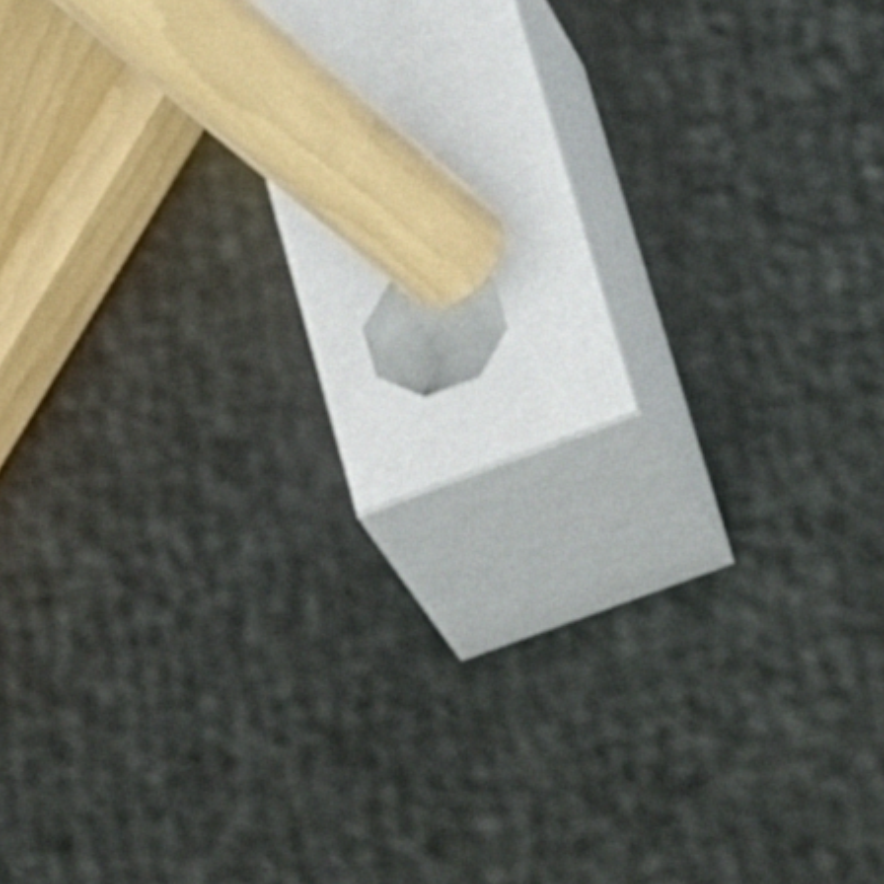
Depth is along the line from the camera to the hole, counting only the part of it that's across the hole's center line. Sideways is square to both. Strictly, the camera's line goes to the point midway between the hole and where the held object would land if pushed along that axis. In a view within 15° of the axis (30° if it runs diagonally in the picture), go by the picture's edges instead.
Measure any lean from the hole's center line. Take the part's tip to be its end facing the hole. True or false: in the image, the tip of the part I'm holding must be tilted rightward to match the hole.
False

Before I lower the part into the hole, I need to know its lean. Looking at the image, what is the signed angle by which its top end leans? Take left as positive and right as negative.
14.0°

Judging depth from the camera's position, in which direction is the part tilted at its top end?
Away from the camera's position

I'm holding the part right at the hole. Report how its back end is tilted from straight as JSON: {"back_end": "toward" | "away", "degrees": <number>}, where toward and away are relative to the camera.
{"back_end": "away", "degrees": 22.5}

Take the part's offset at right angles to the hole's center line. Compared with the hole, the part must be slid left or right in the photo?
Left

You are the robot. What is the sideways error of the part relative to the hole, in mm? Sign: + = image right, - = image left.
+5.3 mm

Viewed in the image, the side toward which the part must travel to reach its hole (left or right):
Left
